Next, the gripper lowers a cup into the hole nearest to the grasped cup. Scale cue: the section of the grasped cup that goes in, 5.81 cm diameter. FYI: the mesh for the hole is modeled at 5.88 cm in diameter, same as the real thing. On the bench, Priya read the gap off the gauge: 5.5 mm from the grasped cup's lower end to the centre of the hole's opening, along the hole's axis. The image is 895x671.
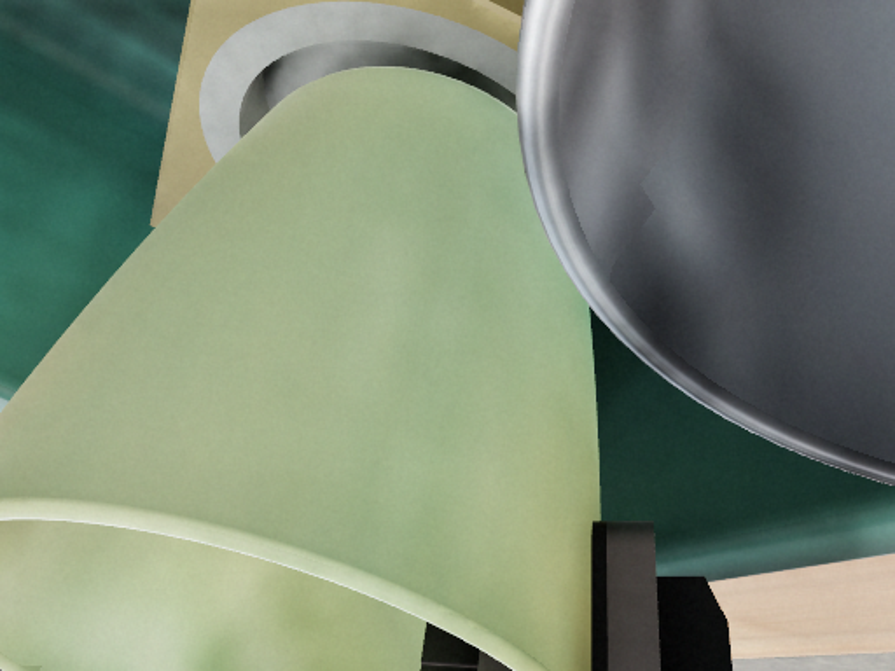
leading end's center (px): [415, 197]
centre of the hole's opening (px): [405, 176]
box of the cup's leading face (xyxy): [261, 60, 576, 303]
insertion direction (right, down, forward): [0.24, -0.84, 0.49]
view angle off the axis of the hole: 53°
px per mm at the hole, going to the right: 5.9
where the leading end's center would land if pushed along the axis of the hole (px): [424, 172]

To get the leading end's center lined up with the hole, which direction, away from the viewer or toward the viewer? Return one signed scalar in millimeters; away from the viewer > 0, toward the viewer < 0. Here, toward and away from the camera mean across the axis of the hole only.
2.9

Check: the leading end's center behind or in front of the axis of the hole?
in front

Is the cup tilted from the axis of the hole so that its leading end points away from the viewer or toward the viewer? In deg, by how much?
away, 8°

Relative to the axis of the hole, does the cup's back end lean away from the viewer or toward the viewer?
toward

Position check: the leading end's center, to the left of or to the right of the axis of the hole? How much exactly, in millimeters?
right, 2.7 mm
